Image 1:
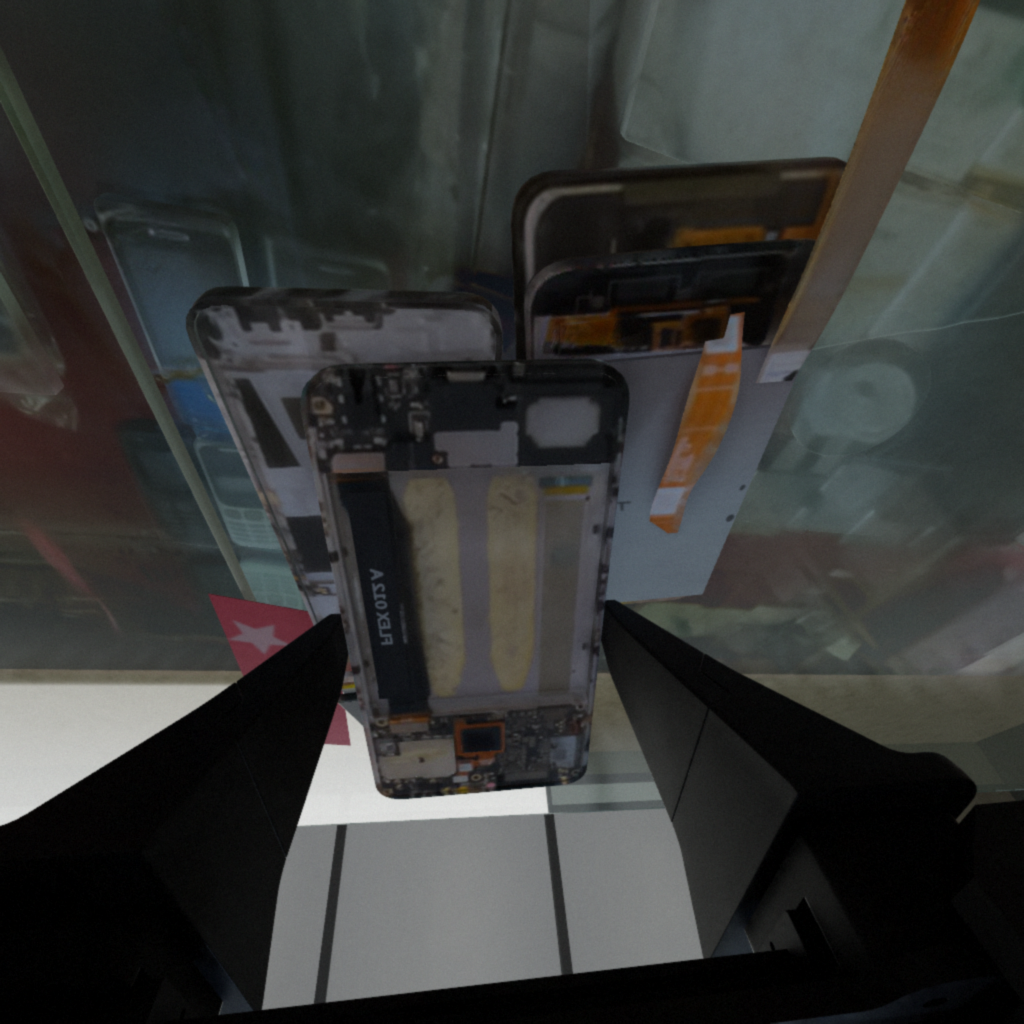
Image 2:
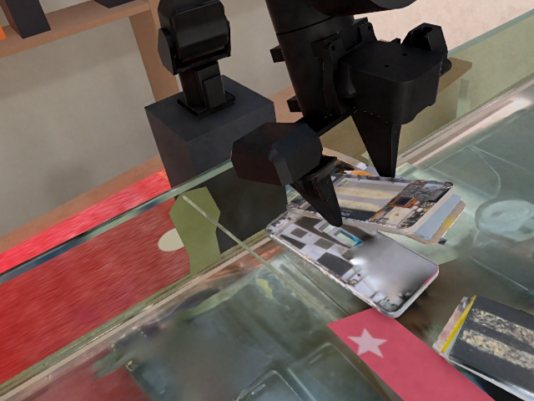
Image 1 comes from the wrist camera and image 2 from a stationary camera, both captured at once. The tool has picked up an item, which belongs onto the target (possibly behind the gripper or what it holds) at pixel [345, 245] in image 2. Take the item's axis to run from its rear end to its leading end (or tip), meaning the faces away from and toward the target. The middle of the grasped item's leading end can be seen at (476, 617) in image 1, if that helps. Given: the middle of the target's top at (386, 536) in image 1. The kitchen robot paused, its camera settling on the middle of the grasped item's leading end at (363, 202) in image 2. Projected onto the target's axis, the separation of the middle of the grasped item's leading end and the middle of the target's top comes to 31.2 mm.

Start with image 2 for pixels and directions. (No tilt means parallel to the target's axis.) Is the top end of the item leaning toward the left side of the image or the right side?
Left side
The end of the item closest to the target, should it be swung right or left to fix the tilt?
It should be swung left.
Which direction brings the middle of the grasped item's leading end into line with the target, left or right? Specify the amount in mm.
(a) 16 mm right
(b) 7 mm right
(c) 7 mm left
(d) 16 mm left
d
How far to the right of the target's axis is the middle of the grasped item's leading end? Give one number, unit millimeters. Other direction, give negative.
+16
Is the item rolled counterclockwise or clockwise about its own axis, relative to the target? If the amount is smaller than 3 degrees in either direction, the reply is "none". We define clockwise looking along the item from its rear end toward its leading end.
none
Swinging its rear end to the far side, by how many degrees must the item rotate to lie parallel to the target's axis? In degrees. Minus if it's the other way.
-12
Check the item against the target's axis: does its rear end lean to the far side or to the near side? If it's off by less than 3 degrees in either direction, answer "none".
Far side
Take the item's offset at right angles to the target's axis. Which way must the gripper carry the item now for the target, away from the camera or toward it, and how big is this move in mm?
Toward the camera, 22 mm.
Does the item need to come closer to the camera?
Yes.
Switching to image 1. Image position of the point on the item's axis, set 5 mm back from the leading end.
(477, 630)
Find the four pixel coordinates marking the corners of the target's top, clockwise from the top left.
(166, 292), (507, 304), (484, 646), (324, 653)
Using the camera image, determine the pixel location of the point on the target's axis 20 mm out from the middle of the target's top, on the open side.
(380, 590)
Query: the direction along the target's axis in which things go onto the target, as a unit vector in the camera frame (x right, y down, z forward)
[-0.08, -0.74, 0.67]
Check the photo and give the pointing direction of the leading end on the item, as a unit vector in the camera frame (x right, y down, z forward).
[-0.10, -0.48, 0.87]
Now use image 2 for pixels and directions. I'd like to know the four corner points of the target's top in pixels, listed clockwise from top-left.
(260, 228), (309, 193), (445, 266), (394, 317)
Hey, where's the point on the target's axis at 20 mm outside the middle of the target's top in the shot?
(344, 229)
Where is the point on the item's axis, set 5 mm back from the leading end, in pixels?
(361, 197)
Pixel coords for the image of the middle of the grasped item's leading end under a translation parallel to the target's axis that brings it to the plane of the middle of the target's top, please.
(363, 228)
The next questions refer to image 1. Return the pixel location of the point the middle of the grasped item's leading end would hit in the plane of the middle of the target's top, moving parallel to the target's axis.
(473, 531)
